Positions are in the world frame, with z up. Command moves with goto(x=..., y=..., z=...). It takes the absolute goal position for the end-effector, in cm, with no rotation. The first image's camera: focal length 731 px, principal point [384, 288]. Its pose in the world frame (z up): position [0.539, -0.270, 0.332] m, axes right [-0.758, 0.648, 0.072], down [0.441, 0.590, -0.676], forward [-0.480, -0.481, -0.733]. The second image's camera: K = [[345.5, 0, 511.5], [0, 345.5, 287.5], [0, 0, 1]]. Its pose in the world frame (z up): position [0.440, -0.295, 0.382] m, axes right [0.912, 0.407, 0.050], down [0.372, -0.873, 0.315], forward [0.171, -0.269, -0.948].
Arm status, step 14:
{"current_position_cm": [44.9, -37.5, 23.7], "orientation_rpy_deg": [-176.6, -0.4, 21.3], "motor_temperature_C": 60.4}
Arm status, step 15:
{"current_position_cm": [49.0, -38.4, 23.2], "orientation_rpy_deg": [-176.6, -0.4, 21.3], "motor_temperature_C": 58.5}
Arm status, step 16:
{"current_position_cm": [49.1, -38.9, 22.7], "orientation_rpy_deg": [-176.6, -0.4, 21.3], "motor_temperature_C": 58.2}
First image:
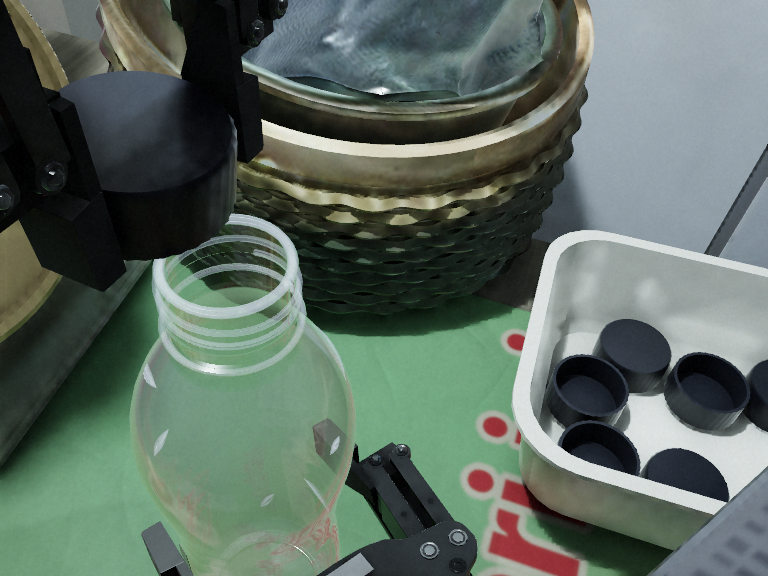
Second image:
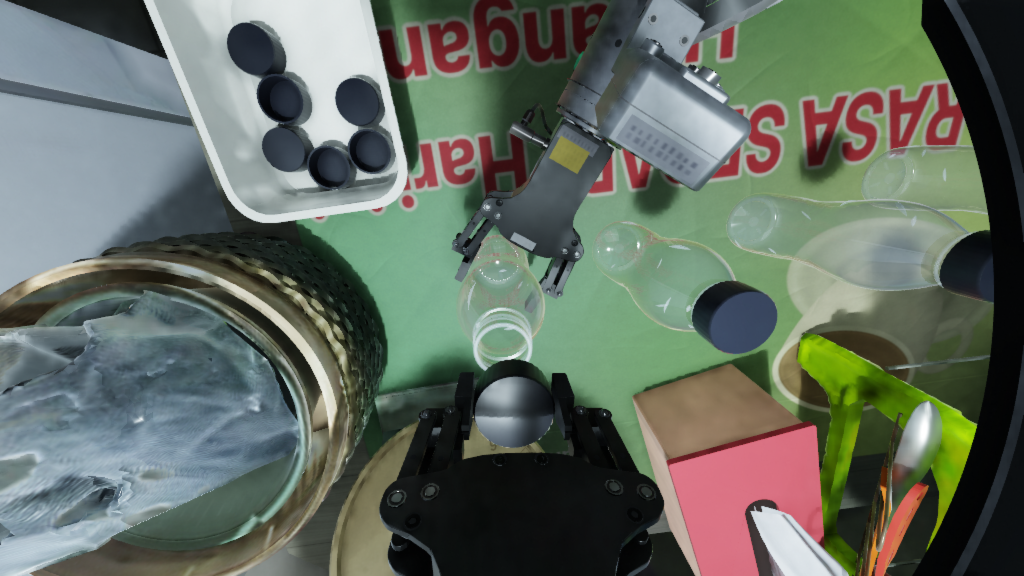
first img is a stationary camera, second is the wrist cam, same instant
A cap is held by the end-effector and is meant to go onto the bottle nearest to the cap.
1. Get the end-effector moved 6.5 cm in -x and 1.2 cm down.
goto(x=42.6, y=-38.9, z=21.5)
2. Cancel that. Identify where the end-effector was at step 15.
[49.0, -38.4, 23.2]
